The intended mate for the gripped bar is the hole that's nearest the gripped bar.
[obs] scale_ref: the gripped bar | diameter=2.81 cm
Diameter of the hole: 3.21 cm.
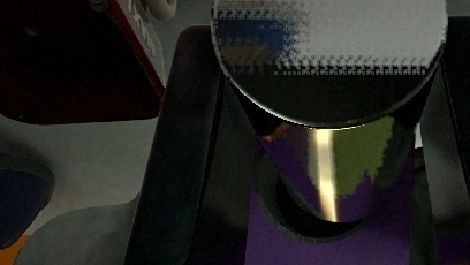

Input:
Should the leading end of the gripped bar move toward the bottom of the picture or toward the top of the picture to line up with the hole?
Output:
down

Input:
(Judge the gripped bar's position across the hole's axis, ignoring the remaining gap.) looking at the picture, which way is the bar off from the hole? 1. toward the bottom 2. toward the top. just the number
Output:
2

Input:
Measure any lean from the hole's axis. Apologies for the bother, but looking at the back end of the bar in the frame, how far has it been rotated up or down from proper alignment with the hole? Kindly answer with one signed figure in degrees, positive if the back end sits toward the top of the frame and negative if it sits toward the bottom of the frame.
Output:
+5°

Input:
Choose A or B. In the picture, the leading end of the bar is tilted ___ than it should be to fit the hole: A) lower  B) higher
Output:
A
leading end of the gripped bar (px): (341, 162)
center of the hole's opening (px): (319, 176)
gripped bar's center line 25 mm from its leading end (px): (339, 134)
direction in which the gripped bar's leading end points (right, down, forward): [-0.01, 0.27, 0.96]

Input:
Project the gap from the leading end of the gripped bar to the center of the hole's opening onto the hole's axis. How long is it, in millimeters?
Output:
Unclear when looking along the axis: roughly 5 to 23 mm. A look from the side would help.
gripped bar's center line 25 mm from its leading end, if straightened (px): (338, 144)
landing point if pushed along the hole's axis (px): (342, 173)
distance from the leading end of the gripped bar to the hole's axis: 6.1 mm
